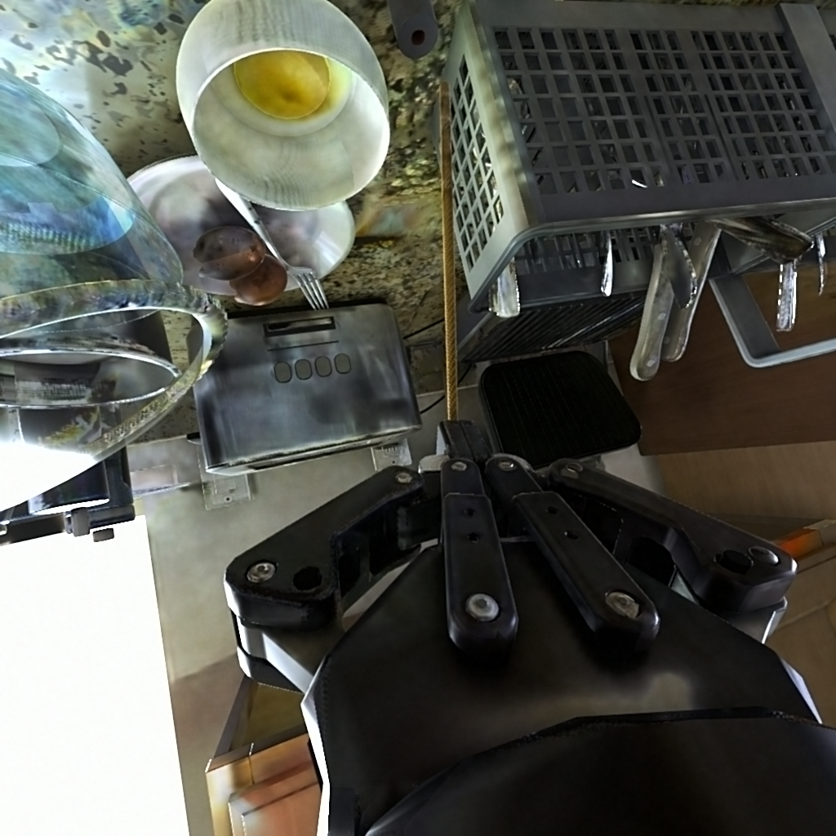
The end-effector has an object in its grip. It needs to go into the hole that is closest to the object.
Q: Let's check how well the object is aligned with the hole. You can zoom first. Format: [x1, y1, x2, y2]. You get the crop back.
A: [370, 0, 500, 130]
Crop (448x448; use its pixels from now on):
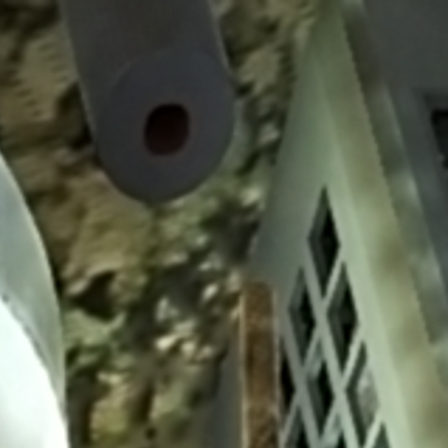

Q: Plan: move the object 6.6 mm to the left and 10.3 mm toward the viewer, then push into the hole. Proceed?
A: Not yet. Swing the object's rear end 11.1 degrees to the right and 5.4 degrees away from the viewer, pivoting on its leading end. Then make that move, and push it straight in.

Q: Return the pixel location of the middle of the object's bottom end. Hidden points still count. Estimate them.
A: [257, 294]

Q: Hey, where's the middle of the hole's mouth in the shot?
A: [166, 129]

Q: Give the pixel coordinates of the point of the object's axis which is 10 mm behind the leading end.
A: [259, 352]

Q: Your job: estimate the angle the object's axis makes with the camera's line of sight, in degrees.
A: 41.0 degrees

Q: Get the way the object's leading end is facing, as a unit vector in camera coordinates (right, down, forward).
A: [-0.01, -0.99, 0.16]

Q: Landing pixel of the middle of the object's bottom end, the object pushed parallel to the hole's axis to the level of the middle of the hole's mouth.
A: [226, 175]

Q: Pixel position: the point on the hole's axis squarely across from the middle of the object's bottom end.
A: [198, 253]
